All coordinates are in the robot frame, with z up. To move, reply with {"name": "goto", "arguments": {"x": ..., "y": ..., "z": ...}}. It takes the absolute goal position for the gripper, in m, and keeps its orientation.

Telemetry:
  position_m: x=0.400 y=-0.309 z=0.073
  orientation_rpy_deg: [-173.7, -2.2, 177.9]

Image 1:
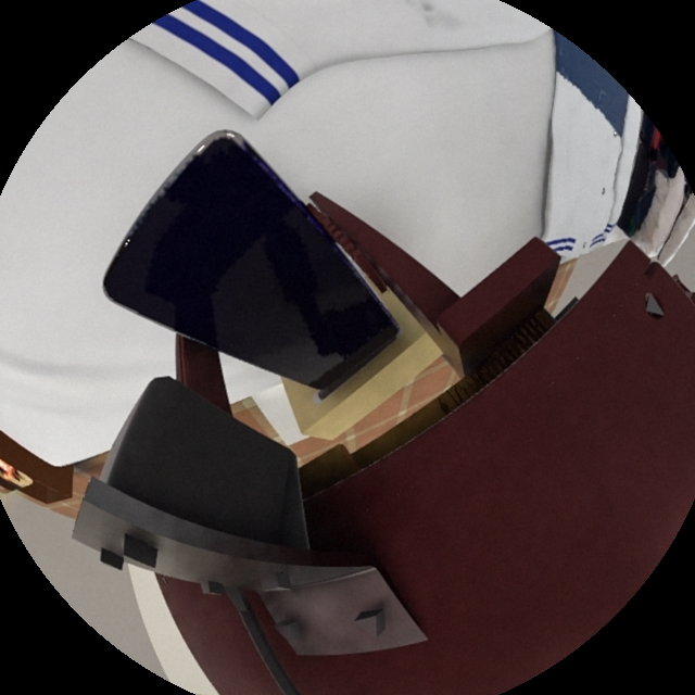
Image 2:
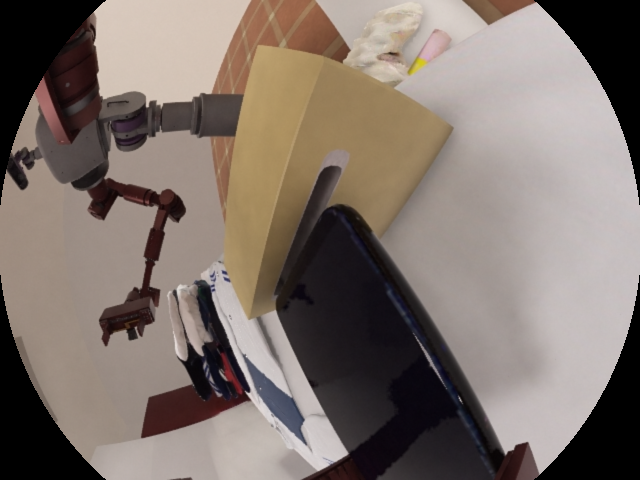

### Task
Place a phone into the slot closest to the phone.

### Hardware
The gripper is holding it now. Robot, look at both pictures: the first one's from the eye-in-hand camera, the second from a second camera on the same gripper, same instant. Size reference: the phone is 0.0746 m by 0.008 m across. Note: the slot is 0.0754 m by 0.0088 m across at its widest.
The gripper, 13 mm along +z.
{"name": "goto", "arguments": {"x": 0.400, "y": -0.309, "z": 0.086}}
